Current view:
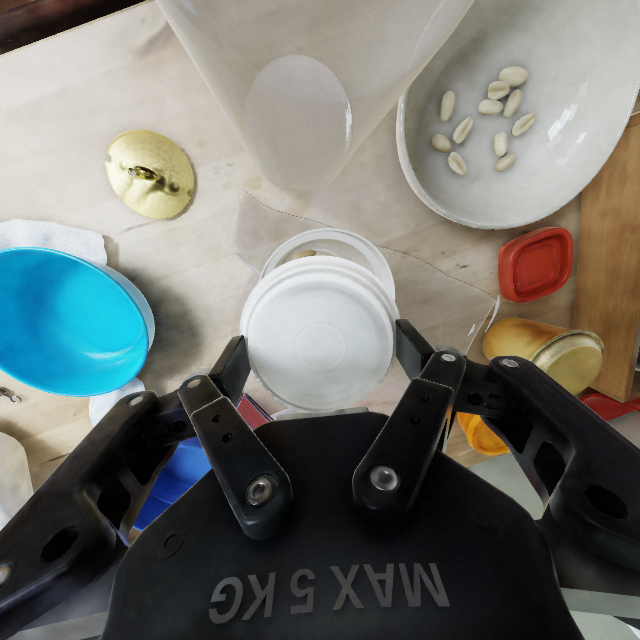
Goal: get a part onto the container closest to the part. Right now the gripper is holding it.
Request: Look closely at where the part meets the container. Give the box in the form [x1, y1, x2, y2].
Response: [180, 100, 460, 380]
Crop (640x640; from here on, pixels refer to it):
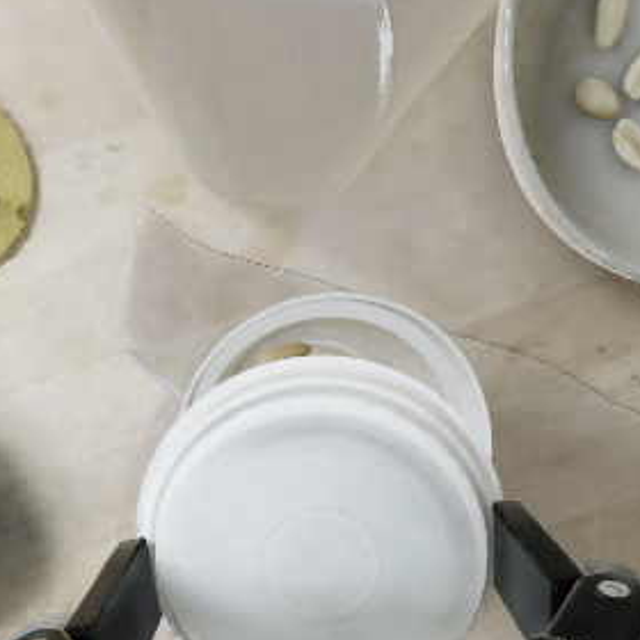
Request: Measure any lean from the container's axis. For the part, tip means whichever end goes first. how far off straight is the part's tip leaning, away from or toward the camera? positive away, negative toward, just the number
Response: +6.8°
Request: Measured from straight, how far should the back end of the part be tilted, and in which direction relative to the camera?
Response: 6.8°, away from the camera
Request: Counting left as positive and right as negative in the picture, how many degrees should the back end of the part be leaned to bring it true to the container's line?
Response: -4.3°
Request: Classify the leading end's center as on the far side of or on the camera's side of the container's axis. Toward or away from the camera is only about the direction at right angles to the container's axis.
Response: far side
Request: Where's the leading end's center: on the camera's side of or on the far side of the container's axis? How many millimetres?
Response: 13.9 mm to the far side
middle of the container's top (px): (337, 468)
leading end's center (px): (319, 550)
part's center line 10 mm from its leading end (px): (319, 564)
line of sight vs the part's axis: 20.0°
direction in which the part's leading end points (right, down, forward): [0.00, -0.26, 0.97]
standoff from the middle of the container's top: 18.7 mm
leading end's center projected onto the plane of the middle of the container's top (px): (312, 524)
